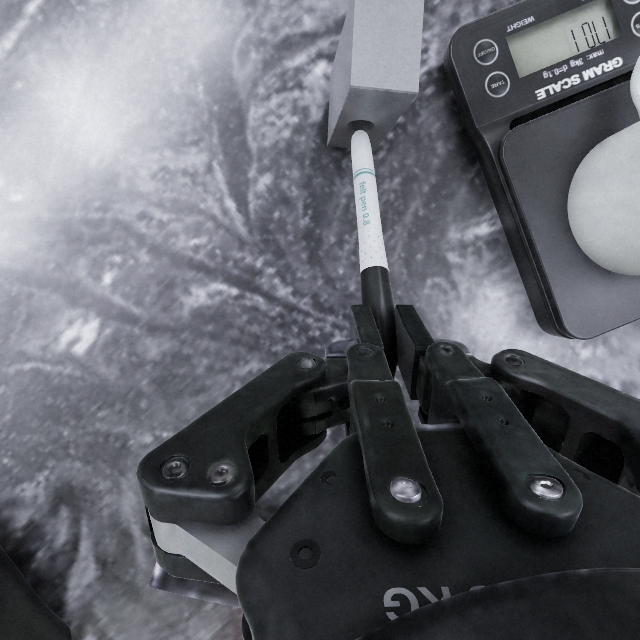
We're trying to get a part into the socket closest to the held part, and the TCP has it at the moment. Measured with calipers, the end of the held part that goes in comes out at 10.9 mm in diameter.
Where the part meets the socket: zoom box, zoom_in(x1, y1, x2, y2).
zoom_in(310, 100, 410, 200)
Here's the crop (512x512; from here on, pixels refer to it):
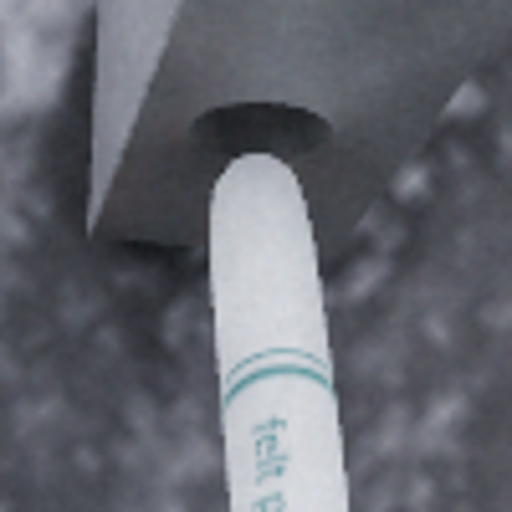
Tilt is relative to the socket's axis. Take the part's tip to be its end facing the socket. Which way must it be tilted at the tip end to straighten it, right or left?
right
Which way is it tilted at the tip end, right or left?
left
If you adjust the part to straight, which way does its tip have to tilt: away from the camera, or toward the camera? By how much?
Toward the camera, 30.1 degrees
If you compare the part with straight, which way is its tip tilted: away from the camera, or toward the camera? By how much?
Away from the camera, 30.1 degrees
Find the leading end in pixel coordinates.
(253, 174)
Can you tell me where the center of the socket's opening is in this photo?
(260, 131)
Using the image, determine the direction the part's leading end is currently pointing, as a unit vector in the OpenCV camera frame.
[-0.04, -0.90, 0.43]
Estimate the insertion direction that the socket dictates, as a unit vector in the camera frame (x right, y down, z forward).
[0.05, -1.00, -0.08]
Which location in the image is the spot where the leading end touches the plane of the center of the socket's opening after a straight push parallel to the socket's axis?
(255, 142)
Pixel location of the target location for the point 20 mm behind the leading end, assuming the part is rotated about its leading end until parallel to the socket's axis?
(243, 373)
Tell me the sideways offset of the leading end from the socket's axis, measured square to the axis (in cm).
0.27
